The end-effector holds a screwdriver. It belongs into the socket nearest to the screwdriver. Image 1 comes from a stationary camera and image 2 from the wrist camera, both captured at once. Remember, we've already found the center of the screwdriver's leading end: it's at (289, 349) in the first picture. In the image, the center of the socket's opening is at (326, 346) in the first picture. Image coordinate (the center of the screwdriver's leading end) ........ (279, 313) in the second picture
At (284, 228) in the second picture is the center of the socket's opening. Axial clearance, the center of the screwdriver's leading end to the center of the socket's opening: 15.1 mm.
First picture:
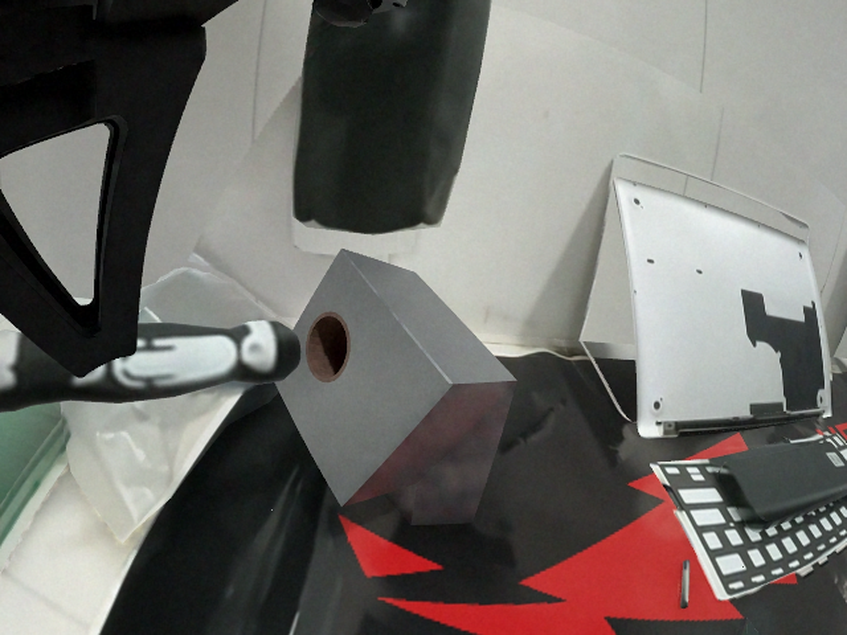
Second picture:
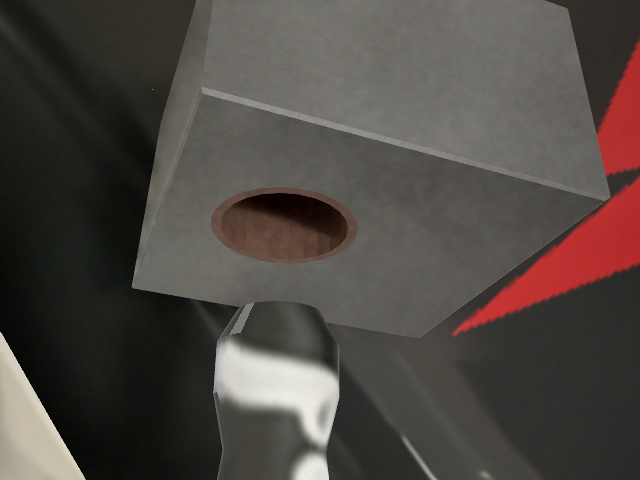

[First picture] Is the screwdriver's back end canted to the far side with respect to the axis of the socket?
Yes

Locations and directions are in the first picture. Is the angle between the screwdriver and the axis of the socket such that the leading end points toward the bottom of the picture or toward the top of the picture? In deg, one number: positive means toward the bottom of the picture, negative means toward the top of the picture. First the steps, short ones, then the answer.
Leading end at (289, 349)
50 mm back along its center line: (141, 361)
If it were straight, that would be at (143, 336)
The difference has a component of 25.8 px toward the bottom of the picture
At about 3.72 px/mm, that's 25.8 / 3.72 = 6.9 mm
Its back end leans asin(6.9 / 50) = 8° that way, so its leading end points toward the top of the picture
=> -8

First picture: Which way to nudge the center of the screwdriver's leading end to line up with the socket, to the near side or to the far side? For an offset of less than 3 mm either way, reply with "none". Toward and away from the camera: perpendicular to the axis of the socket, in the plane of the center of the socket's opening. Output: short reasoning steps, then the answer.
The first picture: leading end at (289, 349), socket at (326, 346)
The second picture: leading end at (279, 313), socket at (284, 228)
Let g be the gap along the axis, d the offset away from the first picture's camera, and s the offset downward in the first picture
s ≈ 2.0 mm
In the first picture it looks 12.3 mm out along the axis: 0.78 g + 0.63 d - 0.01 s = 12.3
In the second picture it looks -0.1 mm across the axis (right is positive): -0.91 d + 0.41 s = -0.1
Solving: g = 15.0 mm, d = 1.0 mm
=> none

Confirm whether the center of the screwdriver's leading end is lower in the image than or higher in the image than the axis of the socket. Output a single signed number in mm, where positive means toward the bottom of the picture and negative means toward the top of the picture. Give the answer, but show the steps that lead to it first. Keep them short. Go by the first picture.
Leading end at (289, 349), socket at (326, 346)
Gap along the axis ≈ 15.1 mm
Pushed straight in, it lands at (324, 352)
Its miss has a component of 5.6 px toward the bottom of the picture
Scale that way ≈ 2.79 px/mm
Offset = 5.6 / 2.79 = 2.0 mm
=> 2.0
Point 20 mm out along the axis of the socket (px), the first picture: (279, 342)
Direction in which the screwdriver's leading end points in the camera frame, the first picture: [0.63, -0.02, 0.77]
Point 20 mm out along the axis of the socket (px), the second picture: (278, 335)
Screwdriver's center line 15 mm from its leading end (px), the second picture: (276, 404)
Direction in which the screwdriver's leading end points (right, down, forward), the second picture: [0.01, -0.93, 0.37]
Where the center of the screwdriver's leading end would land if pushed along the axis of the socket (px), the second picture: (283, 235)

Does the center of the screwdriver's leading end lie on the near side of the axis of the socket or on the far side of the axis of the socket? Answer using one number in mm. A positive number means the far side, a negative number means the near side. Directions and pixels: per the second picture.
2.2

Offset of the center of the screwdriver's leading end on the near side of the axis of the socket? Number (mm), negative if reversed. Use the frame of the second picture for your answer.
-2.2
